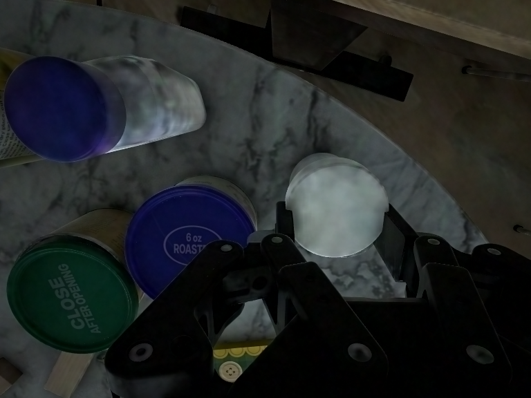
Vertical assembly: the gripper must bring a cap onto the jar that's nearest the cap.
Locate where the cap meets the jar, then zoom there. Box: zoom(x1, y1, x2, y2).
zoom(200, 110, 430, 340)
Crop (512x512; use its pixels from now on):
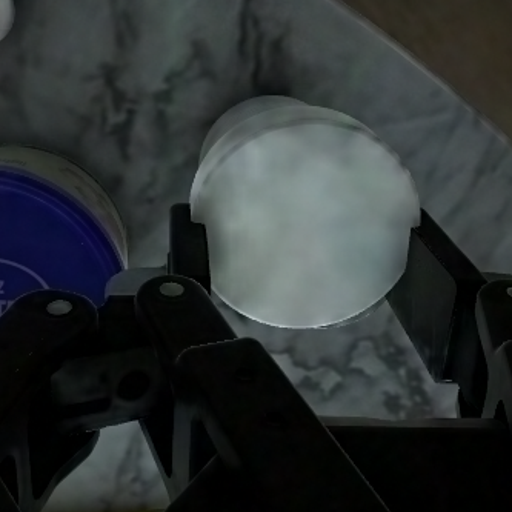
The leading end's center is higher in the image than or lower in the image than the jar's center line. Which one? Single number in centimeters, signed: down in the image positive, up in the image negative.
-1.20
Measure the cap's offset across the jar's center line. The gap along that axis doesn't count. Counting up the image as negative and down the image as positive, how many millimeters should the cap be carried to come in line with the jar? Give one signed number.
+12.0 mm
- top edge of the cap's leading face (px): (301,102)
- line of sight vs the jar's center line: 22°
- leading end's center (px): (294,207)
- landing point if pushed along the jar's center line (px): (289,200)
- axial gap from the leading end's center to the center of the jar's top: 0.66 cm
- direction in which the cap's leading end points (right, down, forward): [0.02, -0.32, 0.95]
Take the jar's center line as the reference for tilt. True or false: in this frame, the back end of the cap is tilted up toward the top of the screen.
False
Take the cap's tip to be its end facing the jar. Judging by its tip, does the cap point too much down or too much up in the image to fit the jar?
up
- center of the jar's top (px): (324,249)
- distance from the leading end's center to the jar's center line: 1.49 cm
